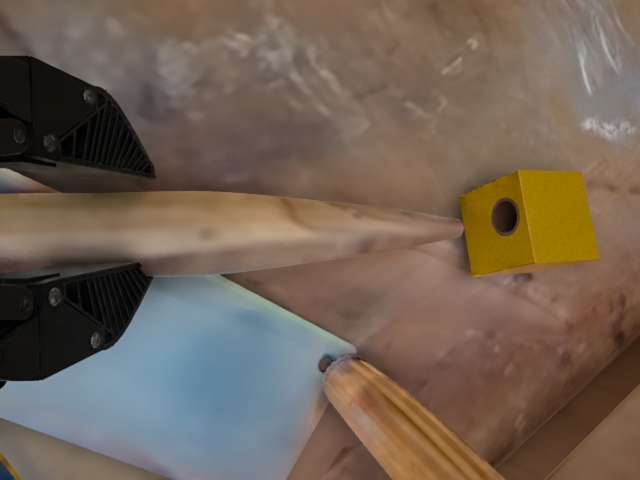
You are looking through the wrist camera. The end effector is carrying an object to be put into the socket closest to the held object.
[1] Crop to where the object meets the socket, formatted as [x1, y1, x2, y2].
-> [320, 120, 550, 350]
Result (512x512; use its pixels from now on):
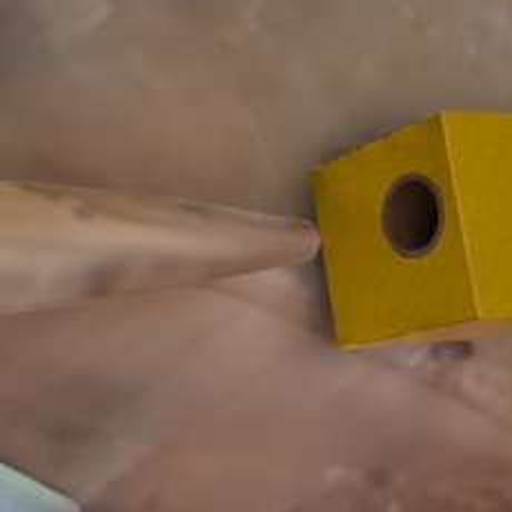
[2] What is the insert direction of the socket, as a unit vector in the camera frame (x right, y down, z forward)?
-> [0.92, -0.03, 0.40]
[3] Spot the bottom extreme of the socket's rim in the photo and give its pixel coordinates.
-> (412, 251)
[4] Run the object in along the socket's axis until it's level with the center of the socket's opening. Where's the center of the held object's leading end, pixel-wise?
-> (411, 238)
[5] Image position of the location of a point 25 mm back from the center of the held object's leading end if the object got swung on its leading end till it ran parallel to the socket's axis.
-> (217, 242)
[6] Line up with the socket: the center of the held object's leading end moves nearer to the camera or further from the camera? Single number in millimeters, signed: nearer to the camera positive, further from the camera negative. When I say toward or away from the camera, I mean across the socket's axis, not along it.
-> 0
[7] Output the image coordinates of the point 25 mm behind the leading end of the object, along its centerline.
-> (216, 242)
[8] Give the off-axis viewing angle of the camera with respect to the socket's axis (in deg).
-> 47
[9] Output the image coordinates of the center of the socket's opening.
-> (412, 215)
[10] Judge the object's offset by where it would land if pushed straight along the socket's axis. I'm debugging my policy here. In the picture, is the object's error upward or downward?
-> Downward
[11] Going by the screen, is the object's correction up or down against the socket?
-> The correction is up on the screen.
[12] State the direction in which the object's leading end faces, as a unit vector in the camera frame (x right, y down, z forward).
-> [0.93, -0.02, 0.38]
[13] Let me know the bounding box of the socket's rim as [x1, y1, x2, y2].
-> [386, 180, 438, 250]
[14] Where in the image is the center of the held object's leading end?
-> (314, 240)
